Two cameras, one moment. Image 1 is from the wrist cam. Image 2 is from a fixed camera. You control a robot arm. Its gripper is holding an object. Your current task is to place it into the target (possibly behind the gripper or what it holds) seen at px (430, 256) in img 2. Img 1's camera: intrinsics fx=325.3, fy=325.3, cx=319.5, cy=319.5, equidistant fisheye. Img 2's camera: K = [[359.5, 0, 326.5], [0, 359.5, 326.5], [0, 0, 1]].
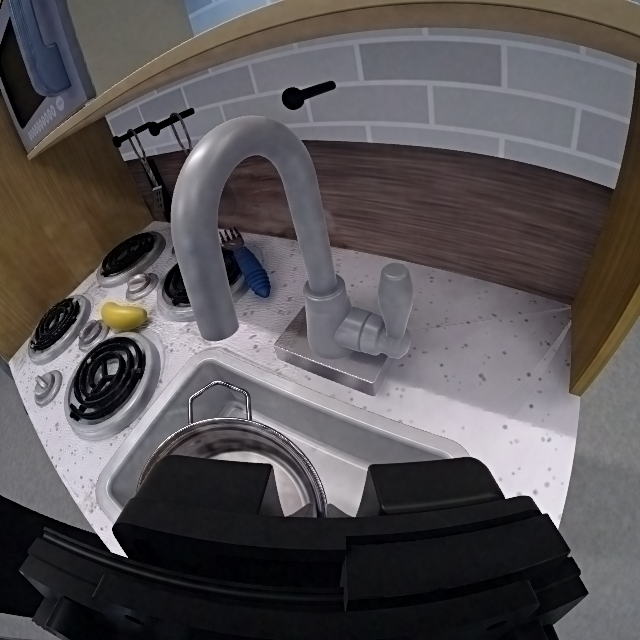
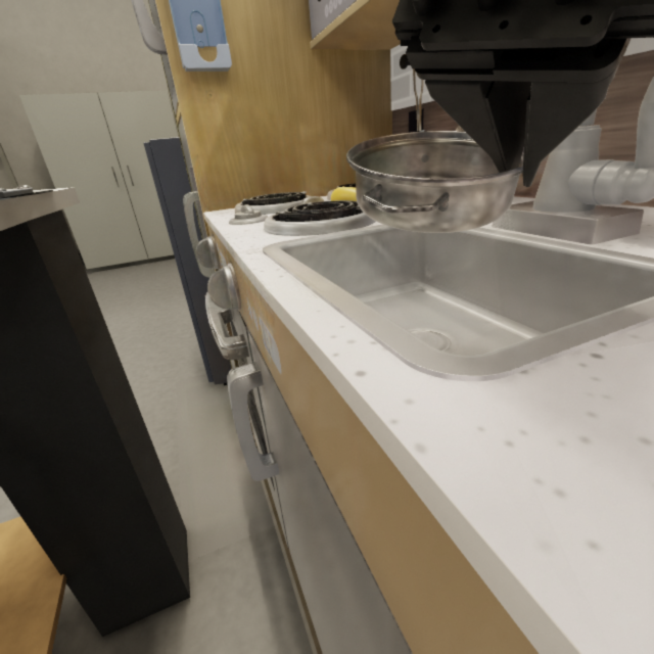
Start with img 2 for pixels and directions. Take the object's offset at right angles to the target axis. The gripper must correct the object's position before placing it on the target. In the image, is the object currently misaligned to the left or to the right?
To the left
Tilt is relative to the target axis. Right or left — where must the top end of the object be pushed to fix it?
It must be pushed to the left.
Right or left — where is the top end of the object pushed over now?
It is pushed over to the right.
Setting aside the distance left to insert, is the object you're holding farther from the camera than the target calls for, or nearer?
Nearer
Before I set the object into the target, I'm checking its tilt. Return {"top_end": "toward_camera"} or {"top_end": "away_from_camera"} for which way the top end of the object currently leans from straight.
{"top_end": "toward_camera"}
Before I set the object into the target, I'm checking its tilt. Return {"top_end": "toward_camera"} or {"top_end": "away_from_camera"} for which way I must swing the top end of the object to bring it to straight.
{"top_end": "away_from_camera"}
